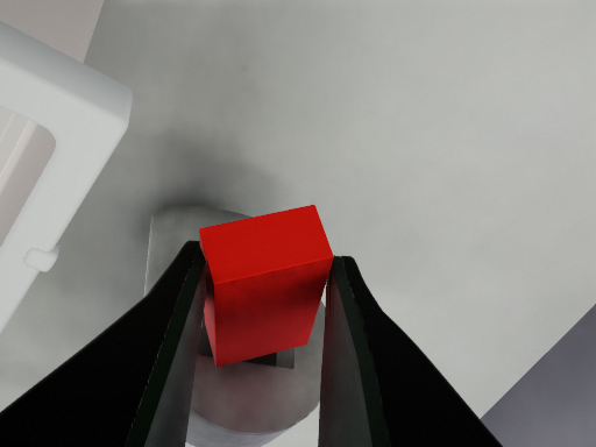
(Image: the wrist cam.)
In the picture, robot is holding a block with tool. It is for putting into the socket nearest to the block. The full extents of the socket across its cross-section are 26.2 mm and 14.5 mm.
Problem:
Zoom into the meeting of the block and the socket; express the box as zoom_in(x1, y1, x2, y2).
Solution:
zoom_in(90, 167, 370, 447)
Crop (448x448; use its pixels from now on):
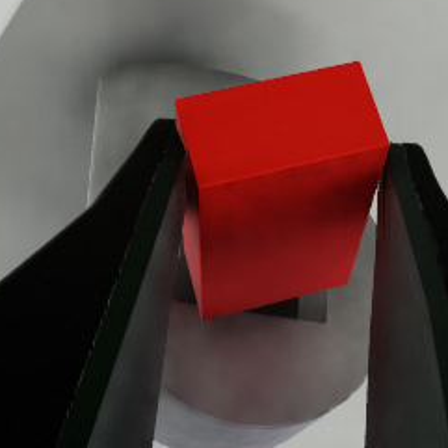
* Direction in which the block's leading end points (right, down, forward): [-0.09, 0.50, 0.86]
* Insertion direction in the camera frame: [-0.35, 0.48, 0.80]

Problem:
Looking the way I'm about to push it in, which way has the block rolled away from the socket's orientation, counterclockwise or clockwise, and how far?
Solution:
Counterclockwise, 18°.

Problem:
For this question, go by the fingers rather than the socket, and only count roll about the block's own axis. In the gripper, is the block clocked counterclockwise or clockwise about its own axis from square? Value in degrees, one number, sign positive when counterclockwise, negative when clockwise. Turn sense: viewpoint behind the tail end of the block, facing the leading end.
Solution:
20

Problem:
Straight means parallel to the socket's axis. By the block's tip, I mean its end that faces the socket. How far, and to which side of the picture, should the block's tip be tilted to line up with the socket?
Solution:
15° to the left

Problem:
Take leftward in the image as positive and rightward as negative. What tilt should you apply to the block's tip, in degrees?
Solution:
15°

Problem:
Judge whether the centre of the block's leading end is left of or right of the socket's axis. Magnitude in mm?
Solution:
Right, 0.6 mm

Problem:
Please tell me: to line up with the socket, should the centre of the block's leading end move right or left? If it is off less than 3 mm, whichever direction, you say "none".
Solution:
none
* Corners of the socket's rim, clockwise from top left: [183, 219], [328, 244], [326, 323], [174, 301]
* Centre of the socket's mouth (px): [254, 271]
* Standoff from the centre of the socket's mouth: 4.5 mm
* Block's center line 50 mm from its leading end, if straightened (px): [383, 131]
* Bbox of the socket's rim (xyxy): [174, 219, 328, 323]
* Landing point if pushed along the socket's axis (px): [258, 275]

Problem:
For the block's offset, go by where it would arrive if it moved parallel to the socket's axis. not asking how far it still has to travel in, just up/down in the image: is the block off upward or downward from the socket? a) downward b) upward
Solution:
a

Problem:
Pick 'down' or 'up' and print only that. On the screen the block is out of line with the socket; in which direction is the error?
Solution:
down
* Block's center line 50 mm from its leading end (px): [282, 122]
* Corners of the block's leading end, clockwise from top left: [183, 248], [326, 213], [348, 284], [202, 322]
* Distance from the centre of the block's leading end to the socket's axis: 0.9 mm
